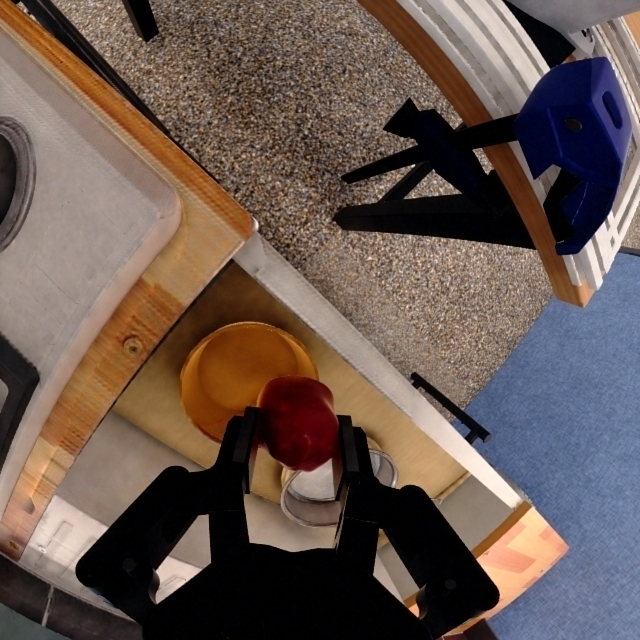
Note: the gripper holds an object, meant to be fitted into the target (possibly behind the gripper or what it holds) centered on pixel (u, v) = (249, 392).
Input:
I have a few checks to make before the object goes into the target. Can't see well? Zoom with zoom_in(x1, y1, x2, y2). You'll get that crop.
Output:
zoom_in(160, 220, 480, 540)
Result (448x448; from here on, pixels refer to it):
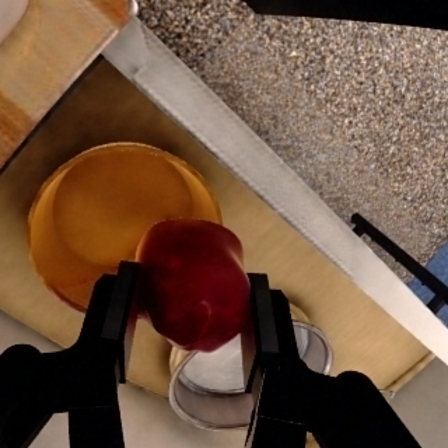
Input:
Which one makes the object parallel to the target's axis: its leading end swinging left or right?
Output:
Left
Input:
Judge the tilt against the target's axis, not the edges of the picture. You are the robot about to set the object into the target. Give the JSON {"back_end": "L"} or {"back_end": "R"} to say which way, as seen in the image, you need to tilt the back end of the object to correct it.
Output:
{"back_end": "R"}
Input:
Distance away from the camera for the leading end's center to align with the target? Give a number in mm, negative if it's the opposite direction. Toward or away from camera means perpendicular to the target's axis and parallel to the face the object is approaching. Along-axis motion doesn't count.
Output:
-5
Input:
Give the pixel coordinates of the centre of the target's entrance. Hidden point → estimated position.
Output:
[125, 242]
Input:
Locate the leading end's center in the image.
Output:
[188, 261]
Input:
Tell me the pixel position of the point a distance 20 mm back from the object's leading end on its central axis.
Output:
[194, 293]
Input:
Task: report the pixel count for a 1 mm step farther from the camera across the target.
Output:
2.1
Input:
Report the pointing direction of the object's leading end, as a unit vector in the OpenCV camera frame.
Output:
[-0.17, -0.33, 0.93]
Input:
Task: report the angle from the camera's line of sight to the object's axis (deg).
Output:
35
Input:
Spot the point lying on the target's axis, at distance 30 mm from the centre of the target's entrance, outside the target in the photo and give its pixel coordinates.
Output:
[131, 282]
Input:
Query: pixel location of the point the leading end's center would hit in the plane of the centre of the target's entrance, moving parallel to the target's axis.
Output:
[180, 239]
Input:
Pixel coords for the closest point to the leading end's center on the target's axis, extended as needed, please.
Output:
[129, 265]
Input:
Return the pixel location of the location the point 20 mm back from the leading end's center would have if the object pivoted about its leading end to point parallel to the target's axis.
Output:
[199, 290]
